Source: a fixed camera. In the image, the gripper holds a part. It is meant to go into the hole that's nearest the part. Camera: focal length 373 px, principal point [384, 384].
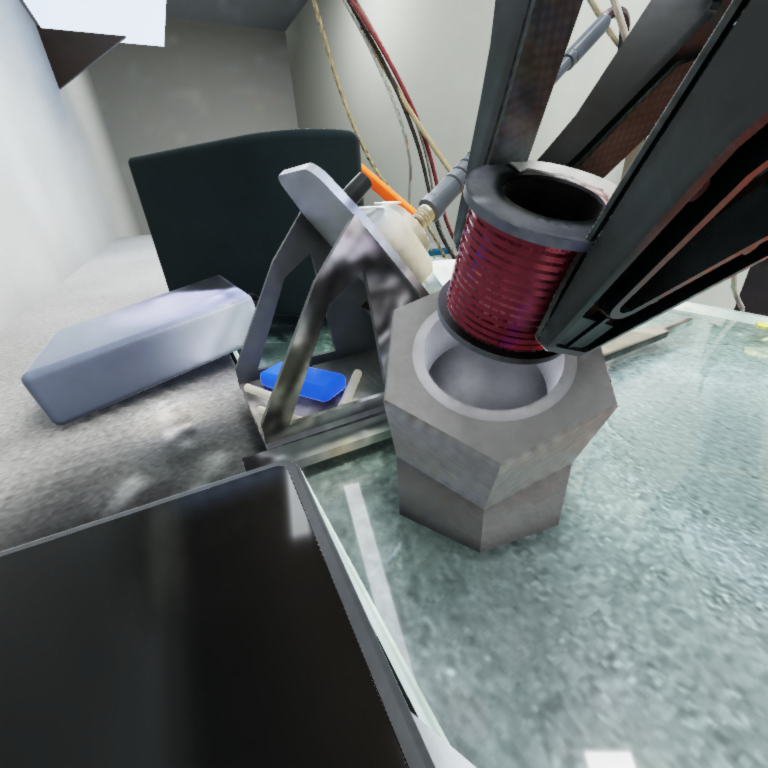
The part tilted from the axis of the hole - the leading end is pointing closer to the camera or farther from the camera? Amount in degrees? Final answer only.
closer, 10 degrees

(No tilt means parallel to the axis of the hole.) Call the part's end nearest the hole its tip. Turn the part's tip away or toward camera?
away

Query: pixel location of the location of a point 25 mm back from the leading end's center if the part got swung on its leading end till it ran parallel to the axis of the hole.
[525, 211]

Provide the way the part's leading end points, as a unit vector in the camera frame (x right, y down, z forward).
[-0.08, 0.64, 0.76]

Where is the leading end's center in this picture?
[503, 314]

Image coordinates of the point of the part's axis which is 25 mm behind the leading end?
[551, 201]

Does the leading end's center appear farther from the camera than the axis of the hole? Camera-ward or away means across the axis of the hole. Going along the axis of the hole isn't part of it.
yes

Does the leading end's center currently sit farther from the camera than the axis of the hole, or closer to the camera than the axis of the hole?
farther

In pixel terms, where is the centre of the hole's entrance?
[491, 350]

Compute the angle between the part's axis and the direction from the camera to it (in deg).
55 degrees
